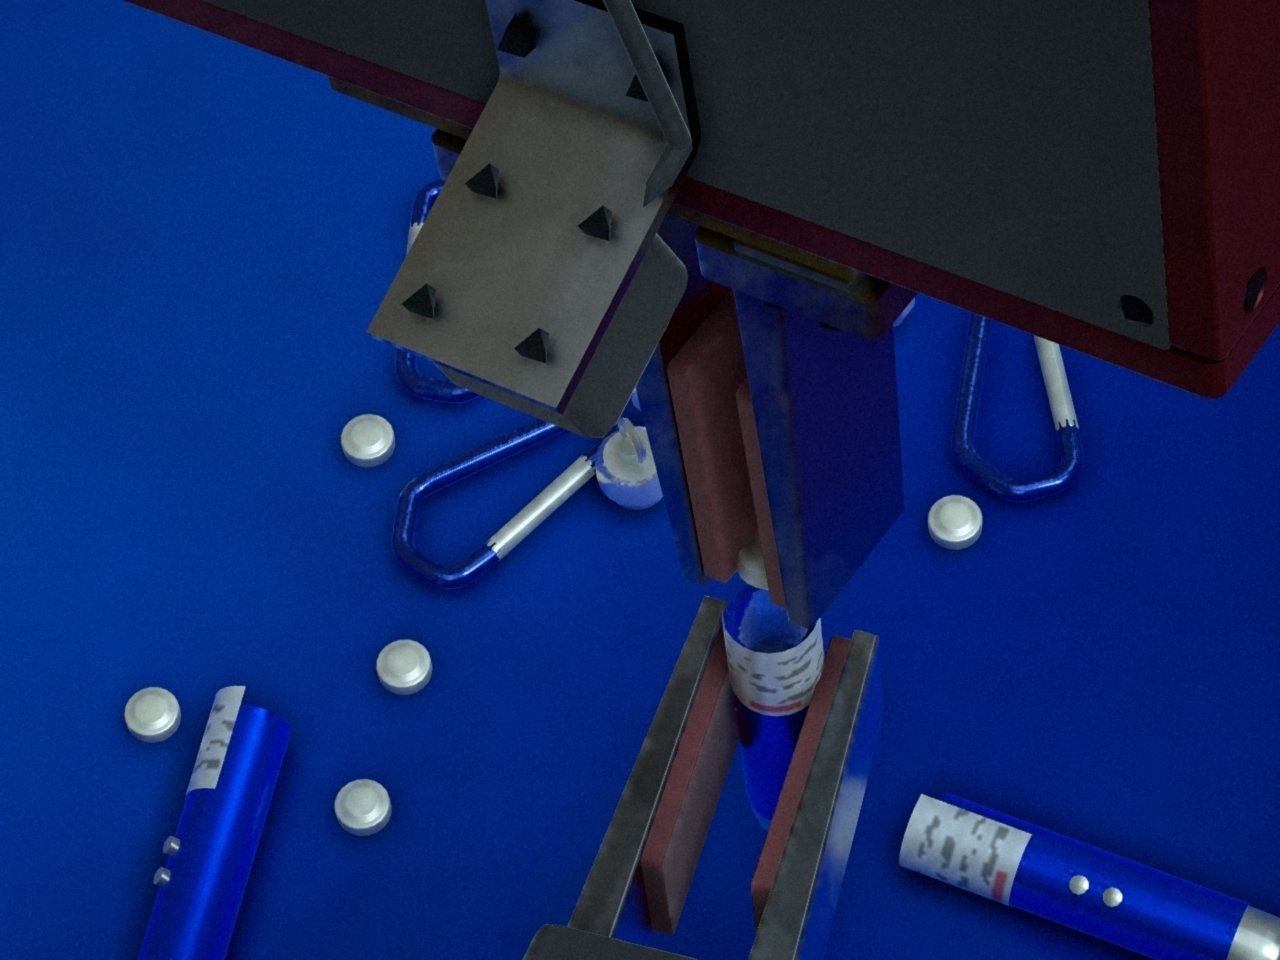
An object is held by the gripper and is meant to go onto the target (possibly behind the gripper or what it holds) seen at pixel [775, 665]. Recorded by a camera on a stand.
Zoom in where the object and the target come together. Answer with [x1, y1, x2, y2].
[660, 470, 910, 720]
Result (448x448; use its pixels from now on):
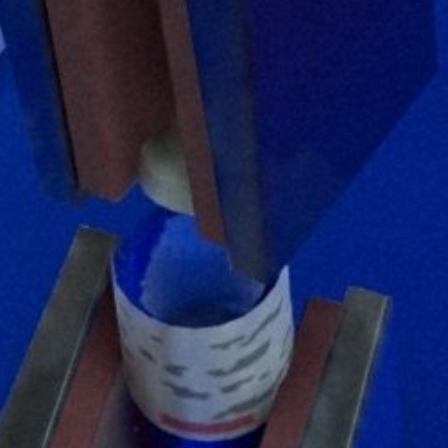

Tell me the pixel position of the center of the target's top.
(207, 349)

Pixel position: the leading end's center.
(197, 181)

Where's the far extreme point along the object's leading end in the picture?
(192, 145)

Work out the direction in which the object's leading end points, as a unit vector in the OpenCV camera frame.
[-0.02, 0.81, 0.58]

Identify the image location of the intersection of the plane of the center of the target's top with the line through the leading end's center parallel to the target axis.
(214, 374)

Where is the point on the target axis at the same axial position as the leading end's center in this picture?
(190, 156)

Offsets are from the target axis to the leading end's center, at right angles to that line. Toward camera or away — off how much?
2.2 mm toward the camera.

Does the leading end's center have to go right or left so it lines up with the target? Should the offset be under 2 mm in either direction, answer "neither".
neither

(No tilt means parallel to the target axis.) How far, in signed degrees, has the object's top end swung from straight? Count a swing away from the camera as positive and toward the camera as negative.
+24.3°

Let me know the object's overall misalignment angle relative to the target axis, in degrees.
25.0 degrees

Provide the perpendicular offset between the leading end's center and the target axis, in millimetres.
2.2 mm
